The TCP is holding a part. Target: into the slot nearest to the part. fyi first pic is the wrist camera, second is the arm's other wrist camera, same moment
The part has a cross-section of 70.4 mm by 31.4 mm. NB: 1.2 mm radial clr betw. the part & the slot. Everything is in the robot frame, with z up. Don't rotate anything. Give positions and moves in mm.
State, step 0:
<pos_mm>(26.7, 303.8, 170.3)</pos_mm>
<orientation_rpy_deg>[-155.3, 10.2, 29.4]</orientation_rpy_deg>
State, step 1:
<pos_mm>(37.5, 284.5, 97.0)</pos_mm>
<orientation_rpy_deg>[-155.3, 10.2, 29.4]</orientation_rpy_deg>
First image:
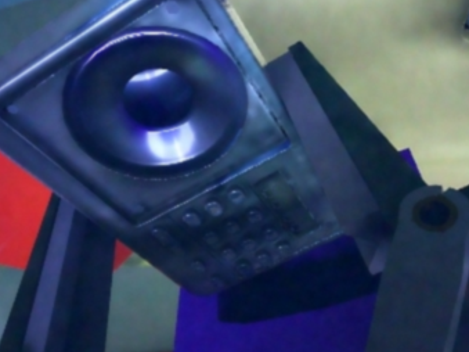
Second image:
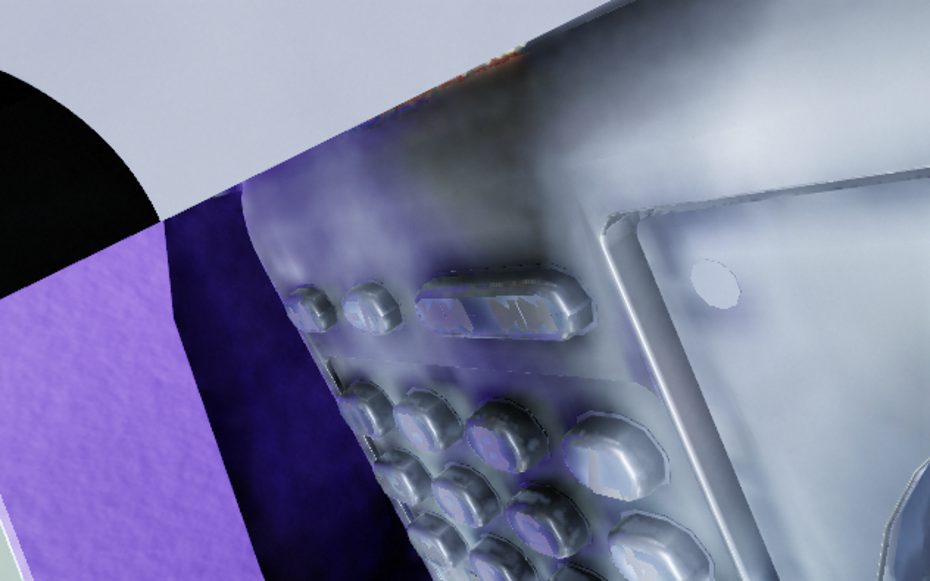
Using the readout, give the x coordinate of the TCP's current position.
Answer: 37.5 mm
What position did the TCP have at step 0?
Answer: (26.7, 303.8, 170.3)
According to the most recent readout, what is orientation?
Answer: [-155.3, 10.2, 29.4]
